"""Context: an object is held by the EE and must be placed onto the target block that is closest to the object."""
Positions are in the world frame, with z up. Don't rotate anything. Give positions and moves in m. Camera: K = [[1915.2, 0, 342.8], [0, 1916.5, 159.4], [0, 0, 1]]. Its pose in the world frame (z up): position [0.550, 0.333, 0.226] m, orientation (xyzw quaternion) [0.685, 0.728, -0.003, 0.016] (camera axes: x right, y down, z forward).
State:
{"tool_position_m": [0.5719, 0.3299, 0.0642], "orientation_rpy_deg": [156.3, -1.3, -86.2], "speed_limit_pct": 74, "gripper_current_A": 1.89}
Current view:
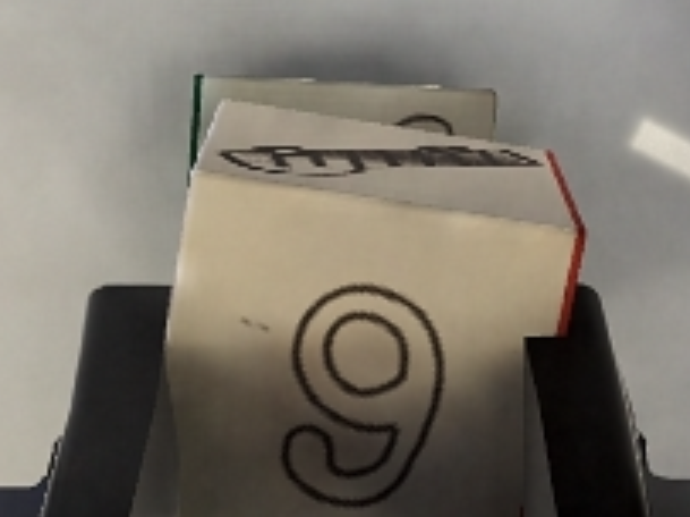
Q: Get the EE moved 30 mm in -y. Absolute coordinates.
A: [0.5719, 0.2999, 0.0642]

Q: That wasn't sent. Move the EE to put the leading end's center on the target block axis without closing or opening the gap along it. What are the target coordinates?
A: [0.5685, 0.3269, 0.0642]

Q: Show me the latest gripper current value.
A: 1.89 A
